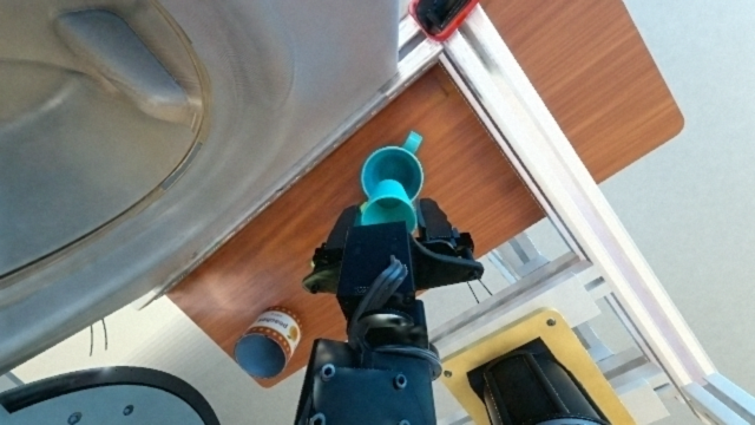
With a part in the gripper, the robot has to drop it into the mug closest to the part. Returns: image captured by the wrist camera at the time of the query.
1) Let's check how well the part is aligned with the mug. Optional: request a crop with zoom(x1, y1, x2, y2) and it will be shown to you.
zoom(330, 100, 500, 270)
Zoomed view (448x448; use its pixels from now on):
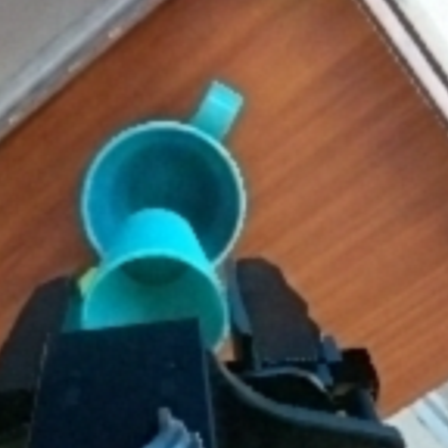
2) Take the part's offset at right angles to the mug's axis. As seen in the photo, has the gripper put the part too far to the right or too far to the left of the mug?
It has put it too far to the left.
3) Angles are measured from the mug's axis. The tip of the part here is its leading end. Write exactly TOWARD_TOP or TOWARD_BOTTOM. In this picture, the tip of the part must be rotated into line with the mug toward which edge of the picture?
TOWARD_BOTTOM
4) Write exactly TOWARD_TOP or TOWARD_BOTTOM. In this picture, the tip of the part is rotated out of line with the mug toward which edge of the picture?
TOWARD_TOP
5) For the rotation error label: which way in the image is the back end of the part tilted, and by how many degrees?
Right, 2°
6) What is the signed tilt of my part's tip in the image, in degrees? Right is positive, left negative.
-2°
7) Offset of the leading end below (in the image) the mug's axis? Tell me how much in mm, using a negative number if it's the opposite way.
+14.2
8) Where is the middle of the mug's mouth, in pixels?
[162, 206]
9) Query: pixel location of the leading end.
[154, 248]
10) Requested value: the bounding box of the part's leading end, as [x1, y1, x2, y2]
[112, 207, 197, 286]
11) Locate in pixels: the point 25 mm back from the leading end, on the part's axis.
[154, 277]
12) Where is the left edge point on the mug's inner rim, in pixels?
[86, 205]
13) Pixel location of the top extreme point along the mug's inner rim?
[163, 127]
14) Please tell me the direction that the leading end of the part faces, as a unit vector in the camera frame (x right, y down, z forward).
[0.04, -0.44, 0.90]
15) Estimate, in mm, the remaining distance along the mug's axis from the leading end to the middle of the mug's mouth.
Unclear when looking along the axis: about 0 to 10 mm. A side view would help.
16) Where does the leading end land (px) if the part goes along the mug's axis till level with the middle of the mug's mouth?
[155, 245]
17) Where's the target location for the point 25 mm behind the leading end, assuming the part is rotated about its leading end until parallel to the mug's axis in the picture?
[151, 261]
